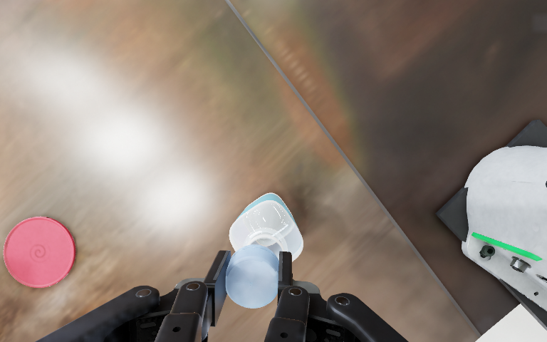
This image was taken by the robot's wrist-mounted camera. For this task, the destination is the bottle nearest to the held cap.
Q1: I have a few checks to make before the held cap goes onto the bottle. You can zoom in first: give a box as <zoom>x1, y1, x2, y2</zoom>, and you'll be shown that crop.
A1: <zoom>210, 200, 320, 310</zoom>
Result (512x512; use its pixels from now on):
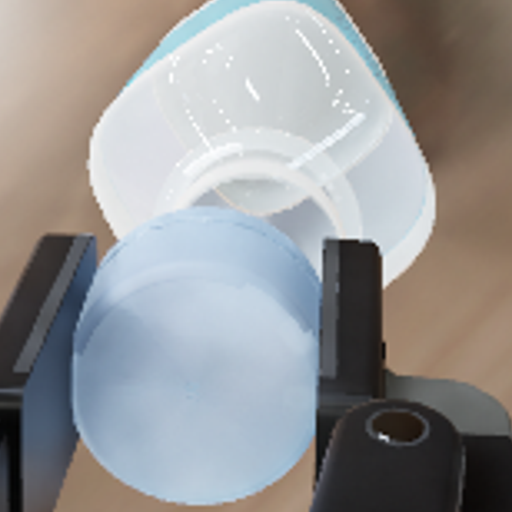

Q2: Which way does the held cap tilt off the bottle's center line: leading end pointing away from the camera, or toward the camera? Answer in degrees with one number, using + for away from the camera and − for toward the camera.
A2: -9

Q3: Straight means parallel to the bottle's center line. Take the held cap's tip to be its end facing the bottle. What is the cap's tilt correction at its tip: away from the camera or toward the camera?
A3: The tip needs 9° away from the camera.

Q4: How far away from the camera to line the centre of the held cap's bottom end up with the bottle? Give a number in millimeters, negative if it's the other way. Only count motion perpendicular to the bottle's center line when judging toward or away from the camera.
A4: -2.3

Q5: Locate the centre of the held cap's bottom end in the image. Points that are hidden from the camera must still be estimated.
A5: (207,320)

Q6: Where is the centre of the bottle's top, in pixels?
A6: (253,267)

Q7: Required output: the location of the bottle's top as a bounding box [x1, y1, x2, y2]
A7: [157, 171, 348, 363]

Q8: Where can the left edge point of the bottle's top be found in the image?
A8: (157,253)

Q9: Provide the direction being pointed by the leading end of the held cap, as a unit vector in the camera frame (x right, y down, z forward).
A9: [0.03, -0.15, 0.99]

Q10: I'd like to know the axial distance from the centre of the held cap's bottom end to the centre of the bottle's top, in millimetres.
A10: 16.9 mm

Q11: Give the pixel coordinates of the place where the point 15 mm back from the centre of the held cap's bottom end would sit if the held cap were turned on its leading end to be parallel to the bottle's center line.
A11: (198,366)

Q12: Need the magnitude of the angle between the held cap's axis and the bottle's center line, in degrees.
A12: 9°
